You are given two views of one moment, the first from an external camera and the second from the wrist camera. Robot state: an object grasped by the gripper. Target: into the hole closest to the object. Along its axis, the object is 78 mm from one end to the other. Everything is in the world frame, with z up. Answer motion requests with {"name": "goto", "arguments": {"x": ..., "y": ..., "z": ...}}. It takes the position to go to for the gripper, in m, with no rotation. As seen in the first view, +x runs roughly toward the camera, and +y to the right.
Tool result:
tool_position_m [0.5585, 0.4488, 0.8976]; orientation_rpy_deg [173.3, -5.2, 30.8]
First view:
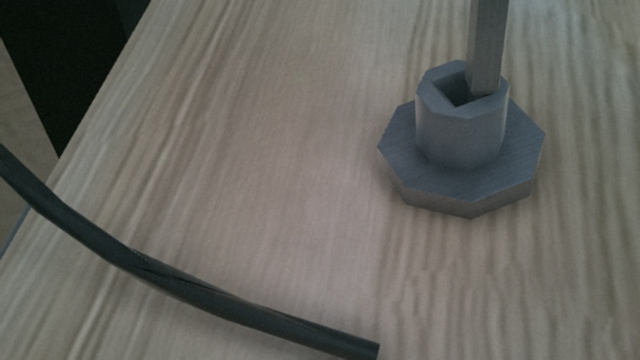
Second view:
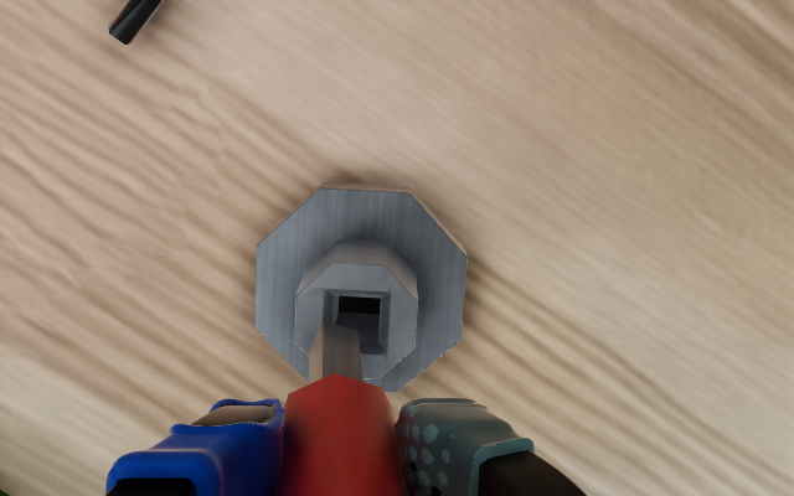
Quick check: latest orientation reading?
[173.3, -5.2, 30.8]
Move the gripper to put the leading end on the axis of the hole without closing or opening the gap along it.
{"name": "goto", "arguments": {"x": 0.5565, "y": 0.4438, "z": 0.8976}}
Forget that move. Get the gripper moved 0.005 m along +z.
{"name": "goto", "arguments": {"x": 0.5585, "y": 0.4488, "z": 0.9026}}
